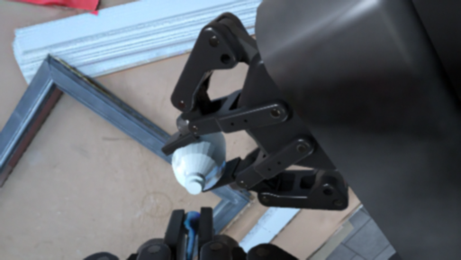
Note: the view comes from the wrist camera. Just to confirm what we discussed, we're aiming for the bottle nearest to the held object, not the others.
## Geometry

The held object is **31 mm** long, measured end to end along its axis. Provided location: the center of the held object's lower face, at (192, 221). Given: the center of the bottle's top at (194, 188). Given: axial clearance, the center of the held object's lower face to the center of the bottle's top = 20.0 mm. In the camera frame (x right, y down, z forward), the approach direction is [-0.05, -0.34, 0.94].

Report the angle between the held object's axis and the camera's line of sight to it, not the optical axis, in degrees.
34°
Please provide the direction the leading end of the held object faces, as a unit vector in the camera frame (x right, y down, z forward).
[-0.05, -0.27, 0.96]
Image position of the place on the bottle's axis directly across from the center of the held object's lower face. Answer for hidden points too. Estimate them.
(191, 207)
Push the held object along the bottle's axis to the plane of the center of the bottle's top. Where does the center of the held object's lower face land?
(195, 200)
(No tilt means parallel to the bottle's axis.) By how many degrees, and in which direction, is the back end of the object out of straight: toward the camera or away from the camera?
4°, toward the camera
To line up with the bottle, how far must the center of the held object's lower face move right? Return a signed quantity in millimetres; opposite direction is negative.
-2
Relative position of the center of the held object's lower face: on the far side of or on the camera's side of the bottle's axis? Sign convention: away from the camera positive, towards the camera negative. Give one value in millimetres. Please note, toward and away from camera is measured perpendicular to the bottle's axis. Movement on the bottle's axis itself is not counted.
9
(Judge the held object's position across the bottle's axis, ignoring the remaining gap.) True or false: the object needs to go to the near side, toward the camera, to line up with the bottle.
True
